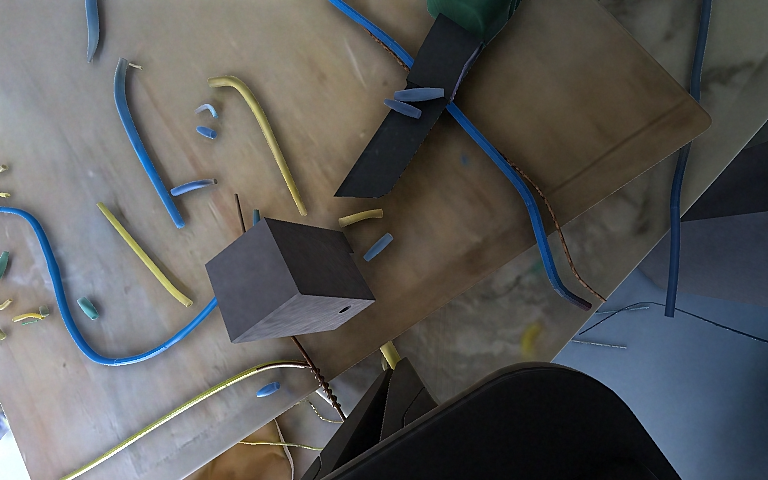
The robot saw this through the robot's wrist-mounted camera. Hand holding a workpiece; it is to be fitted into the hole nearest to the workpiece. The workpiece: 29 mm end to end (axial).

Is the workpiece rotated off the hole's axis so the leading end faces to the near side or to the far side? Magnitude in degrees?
Far side, 1 degree
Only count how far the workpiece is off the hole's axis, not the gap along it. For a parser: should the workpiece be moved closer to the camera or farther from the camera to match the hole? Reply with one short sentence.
It should be moved closer to the camera.
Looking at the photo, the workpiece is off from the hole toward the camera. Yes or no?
No
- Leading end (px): (385, 344)
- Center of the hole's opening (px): (345, 309)
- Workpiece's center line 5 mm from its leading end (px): (392, 357)
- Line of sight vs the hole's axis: 76 degrees
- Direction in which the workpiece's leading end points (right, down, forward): [-0.51, -0.77, 0.38]
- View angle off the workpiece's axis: 85 degrees
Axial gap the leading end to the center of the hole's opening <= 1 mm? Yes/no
No
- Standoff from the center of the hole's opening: 0.017 m
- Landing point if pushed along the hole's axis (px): (361, 301)
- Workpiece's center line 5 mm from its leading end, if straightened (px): (392, 357)
